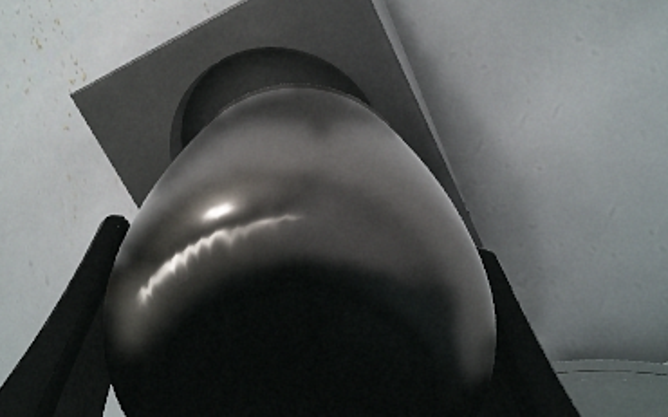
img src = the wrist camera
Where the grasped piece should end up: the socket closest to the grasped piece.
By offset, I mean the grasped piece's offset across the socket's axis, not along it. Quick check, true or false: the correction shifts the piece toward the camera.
True
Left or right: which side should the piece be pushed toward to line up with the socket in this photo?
left
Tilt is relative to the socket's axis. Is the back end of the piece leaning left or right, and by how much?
Right, 6°
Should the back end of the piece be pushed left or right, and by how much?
Left, 6°
